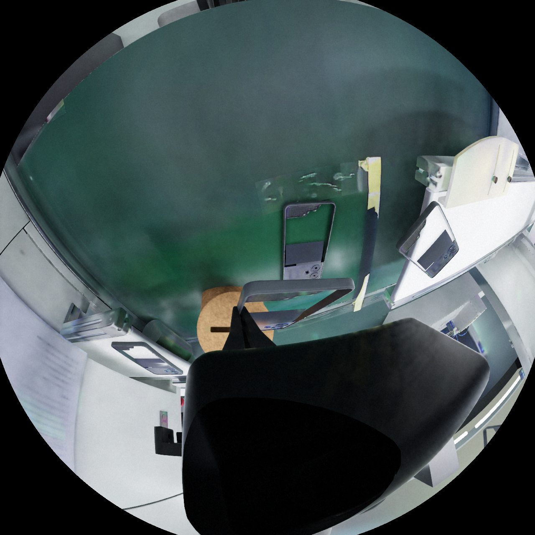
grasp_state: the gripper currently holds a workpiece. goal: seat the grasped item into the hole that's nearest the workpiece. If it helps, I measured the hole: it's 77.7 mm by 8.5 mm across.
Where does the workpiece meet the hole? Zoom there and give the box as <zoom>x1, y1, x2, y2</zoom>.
<zoom>160, 270, 320, 430</zoom>
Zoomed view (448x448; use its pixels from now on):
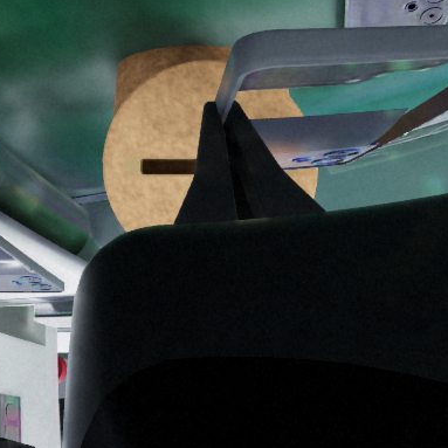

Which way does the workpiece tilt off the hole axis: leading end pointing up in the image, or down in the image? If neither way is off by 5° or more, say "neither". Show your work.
Leading end at (273, 164)
50 mm back along its center line: (295, 143)
If it were straight, that would be at (296, 162)
The difference has a component of 18.4 px up in the image
At about 2.43 px/mm, that's 18.4 / 2.43 = 7.6 mm
Its back end leans asin(7.6 / 50) = 9° that way, so its leading end points down in the image
Answer: down

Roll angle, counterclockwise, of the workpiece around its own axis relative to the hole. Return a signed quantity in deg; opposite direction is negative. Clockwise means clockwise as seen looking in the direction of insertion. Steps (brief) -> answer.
Across its leading end, its midline runs from (272, 157) to (274, 171)
Matched to the hole, that would run from (273, 157) to (274, 171)
So it's rolled about 2° counterclockwise
Answer: 2

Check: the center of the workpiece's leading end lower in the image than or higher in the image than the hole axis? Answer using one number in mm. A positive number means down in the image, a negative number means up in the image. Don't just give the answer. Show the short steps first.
Leading end at (273, 164), hole at (211, 166)
Gap along the axis ≈ 32.9 mm
Pushed straight in, it lands at (262, 165)
Its miss has a component of 2.7 px up in the image
Scale that way ≈ 1.8 px/mm
Offset = 2.7 / 1.8 = 1.5 mm
Answer: -1.5

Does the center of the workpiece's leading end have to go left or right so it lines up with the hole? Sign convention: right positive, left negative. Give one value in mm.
-28.0

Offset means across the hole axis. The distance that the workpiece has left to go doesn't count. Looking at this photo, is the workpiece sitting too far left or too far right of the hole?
It's sitting too far right.

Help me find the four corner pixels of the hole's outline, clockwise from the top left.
(140, 158), (281, 157), (282, 172), (140, 174)

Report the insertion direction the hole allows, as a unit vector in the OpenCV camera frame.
[-0.23, 0.32, 0.92]

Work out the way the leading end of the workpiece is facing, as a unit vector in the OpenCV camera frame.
[-0.22, 0.46, 0.86]

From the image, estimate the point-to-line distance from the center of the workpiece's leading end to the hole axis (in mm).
28.0
